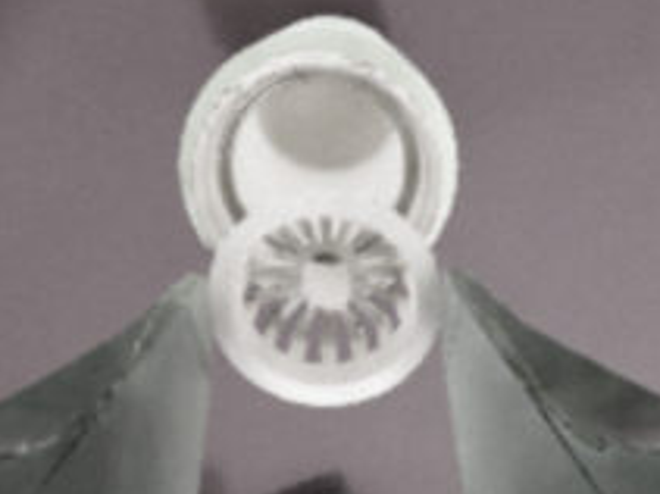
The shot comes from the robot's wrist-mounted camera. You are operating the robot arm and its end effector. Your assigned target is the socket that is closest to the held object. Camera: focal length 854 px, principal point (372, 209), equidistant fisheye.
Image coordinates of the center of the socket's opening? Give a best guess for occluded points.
(315, 186)
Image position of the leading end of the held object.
(326, 269)
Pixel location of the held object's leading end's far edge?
(320, 338)
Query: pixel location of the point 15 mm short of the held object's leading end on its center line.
(324, 300)
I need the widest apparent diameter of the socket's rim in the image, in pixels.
241 px
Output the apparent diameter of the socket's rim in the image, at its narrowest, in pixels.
234 px
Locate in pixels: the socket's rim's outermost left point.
(194, 176)
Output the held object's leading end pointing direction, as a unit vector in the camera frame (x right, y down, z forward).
[-0.03, -0.31, 0.95]
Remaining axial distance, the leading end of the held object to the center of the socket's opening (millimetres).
Hard to tell from nearly end-on: roughly 0 to 12 mm. A side view would settle it.
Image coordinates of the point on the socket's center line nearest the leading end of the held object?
(314, 190)
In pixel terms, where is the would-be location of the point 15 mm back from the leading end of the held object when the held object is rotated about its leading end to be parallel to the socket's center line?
(325, 294)
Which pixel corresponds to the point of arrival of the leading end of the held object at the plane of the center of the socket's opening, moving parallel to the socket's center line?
(327, 263)
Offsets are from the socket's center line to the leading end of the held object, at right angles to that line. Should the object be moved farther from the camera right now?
No
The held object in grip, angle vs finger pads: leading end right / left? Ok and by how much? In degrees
0°
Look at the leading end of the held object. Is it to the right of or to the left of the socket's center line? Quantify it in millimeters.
Right, 3.7 mm
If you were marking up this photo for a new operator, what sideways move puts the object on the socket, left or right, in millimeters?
Left, 3.7 mm
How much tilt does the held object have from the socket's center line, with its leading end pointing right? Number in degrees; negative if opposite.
0
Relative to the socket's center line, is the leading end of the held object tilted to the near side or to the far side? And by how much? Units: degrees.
Near side, 4°
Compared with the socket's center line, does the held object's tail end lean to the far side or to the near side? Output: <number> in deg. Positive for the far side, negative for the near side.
4
